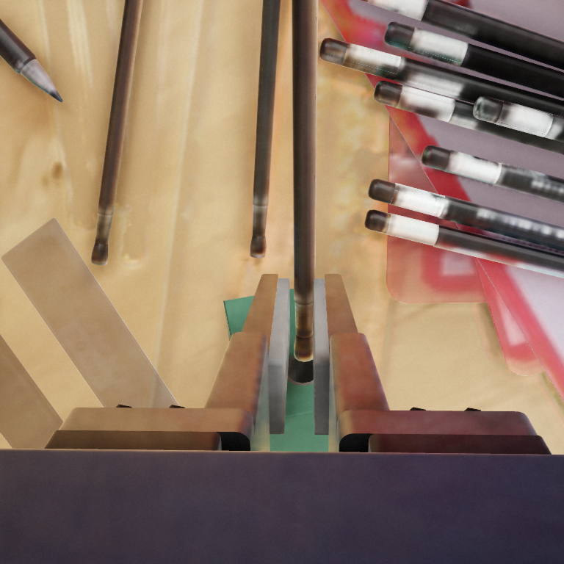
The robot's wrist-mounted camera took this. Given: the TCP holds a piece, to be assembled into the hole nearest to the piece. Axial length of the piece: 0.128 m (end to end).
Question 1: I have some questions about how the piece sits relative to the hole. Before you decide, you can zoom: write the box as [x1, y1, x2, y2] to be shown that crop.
[260, 280, 390, 410]
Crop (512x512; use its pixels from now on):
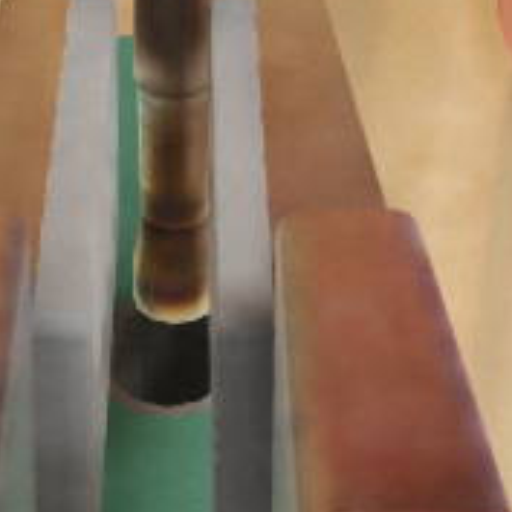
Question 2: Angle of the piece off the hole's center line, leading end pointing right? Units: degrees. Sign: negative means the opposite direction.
-1
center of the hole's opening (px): (169, 353)
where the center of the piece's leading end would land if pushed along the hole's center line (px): (175, 332)
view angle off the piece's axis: 52°
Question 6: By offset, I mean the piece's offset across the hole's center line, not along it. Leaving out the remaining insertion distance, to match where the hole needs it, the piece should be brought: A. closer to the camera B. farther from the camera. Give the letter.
A
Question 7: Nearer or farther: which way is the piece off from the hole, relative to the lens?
Farther
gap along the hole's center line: 4 mm
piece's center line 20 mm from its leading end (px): (175, 63)
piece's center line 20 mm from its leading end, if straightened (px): (170, 106)
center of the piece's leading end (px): (175, 297)
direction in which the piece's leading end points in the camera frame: [0.02, 0.85, 0.52]
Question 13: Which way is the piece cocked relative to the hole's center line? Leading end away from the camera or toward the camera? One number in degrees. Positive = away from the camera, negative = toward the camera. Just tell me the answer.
-13
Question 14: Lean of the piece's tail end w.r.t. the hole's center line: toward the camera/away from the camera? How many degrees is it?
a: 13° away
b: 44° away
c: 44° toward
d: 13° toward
a
